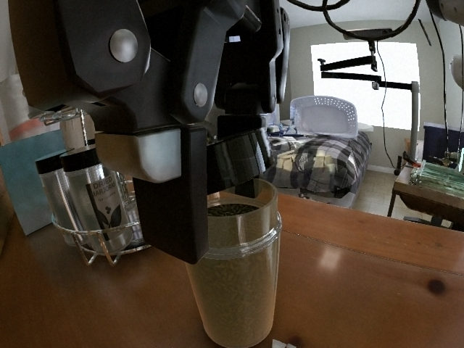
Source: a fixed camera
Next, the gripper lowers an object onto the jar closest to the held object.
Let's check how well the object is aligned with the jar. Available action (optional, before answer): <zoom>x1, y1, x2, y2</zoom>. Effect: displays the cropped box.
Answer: <zoom>110, 50, 350, 290</zoom>
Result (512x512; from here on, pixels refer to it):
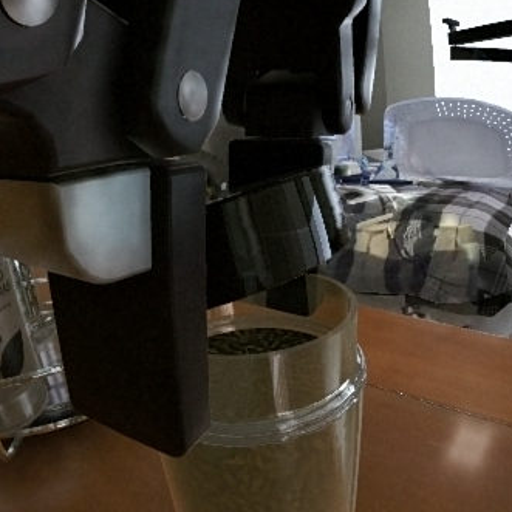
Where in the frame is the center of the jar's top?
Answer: (247, 304)
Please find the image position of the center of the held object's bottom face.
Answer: (223, 270)
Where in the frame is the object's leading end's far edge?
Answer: (226, 249)
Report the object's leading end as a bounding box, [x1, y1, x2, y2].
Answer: [102, 229, 350, 325]
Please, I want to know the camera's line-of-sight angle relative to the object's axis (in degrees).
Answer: 79 deg
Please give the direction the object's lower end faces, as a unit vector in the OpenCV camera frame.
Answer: [0.29, 0.94, 0.20]
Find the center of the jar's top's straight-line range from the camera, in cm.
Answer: 8.1 cm
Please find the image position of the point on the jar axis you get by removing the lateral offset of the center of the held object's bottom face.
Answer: (244, 266)
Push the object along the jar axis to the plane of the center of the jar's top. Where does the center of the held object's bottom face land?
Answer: (227, 308)
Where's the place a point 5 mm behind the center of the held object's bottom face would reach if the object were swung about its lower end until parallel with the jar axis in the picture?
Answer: (221, 242)
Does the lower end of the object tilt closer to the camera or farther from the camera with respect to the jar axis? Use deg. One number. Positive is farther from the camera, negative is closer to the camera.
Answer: -7
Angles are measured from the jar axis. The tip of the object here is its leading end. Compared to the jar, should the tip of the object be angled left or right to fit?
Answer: Left.
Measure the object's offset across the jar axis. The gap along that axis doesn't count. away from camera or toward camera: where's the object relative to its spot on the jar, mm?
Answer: toward camera, 1.1 mm
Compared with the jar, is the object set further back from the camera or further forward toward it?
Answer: Further forward
